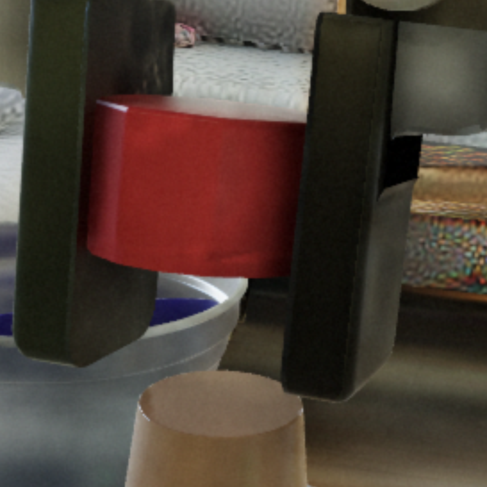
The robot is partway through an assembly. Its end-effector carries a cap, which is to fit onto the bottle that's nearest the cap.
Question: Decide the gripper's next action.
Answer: Swing the cap's top 2.2° left and 7.7° closer to the camera, pivoting on its lower end. Move the cap 2 mm right and 2 mm farther from the camera. Then push it straight on.
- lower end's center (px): [205, 254]
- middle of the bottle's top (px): [221, 401]
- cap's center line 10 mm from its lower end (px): [213, 157]
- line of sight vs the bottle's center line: 65.7°
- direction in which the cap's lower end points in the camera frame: [-0.12, 0.98, 0.17]
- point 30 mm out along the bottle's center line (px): [235, 131]
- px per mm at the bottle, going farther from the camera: 3.8
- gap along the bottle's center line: 17 mm
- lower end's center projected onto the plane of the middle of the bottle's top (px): [198, 408]
